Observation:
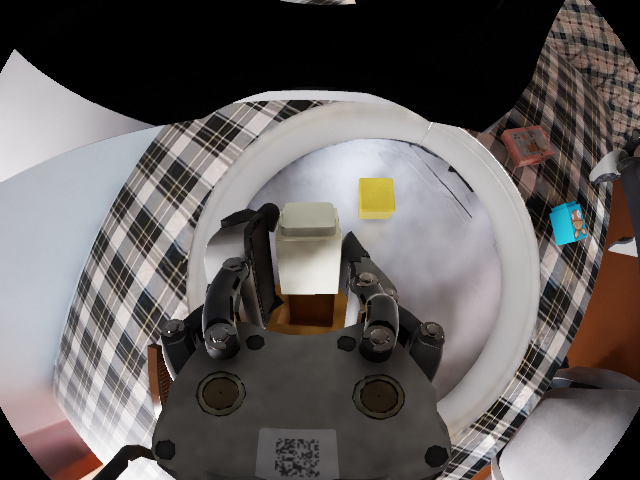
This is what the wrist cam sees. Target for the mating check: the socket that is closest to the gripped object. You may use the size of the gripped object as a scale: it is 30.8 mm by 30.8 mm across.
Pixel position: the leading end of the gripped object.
[309, 275]

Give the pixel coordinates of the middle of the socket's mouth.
[307, 308]

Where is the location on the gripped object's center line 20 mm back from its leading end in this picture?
[309, 248]

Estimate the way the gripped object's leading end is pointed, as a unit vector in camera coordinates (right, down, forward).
[-0.01, 0.81, 0.58]

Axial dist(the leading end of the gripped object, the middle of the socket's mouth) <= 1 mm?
No

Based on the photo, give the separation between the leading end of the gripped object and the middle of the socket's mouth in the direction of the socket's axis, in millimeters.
25.5

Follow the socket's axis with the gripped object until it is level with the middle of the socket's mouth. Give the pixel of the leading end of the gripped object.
[311, 308]

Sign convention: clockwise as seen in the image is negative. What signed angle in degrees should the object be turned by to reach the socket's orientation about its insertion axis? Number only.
-7

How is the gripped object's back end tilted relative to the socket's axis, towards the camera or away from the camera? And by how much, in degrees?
12° towards
